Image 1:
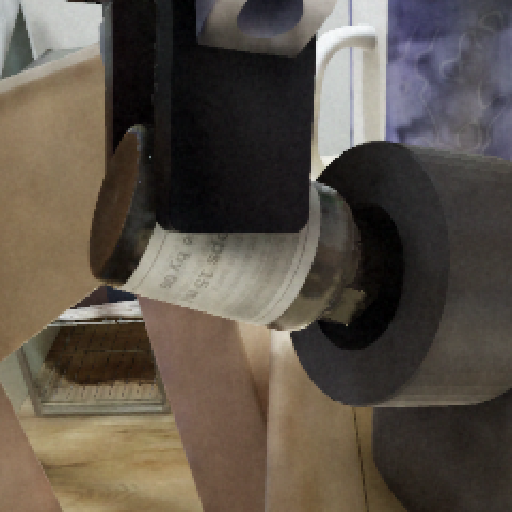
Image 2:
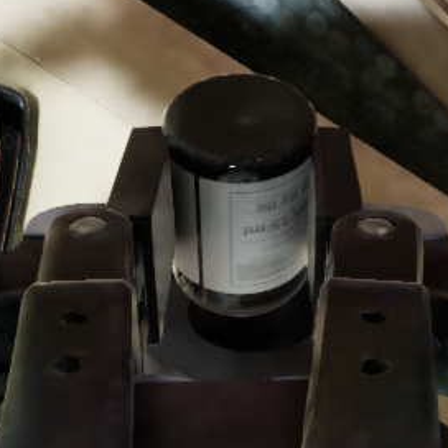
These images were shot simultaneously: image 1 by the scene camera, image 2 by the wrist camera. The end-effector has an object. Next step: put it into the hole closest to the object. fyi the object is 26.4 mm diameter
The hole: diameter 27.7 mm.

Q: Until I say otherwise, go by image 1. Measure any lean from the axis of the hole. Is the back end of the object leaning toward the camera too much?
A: No
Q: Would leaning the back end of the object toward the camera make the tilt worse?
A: No
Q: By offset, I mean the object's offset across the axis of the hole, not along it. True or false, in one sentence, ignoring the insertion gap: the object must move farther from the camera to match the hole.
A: True, it must move farther from the camera.
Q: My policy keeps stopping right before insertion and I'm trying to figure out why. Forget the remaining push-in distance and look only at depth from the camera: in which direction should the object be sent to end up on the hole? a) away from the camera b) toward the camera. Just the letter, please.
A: a
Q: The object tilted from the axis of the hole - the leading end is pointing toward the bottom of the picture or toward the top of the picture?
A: Down
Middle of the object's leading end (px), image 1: (352, 275)
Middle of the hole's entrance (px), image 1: (352, 275)
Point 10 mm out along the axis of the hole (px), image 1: (306, 273)
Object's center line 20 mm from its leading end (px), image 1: (255, 245)
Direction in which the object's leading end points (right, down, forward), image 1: [0.92, 0.22, 0.33]
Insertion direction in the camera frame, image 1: [0.94, 0.01, 0.35]
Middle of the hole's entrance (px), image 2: (256, 308)
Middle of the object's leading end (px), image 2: (240, 300)
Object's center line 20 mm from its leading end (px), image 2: (239, 227)
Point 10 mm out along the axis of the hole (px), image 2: (254, 267)
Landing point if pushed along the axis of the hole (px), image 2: (241, 310)
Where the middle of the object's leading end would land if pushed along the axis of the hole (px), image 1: (363, 276)
